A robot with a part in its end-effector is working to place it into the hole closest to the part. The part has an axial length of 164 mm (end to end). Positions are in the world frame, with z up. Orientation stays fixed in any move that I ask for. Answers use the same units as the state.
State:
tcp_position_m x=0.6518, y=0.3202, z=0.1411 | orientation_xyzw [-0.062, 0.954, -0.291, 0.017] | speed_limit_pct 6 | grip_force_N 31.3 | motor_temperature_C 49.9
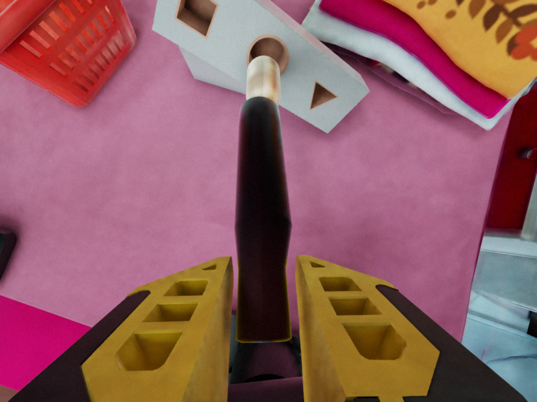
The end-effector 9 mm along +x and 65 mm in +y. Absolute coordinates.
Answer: x=0.6608, y=0.3852, z=0.1411
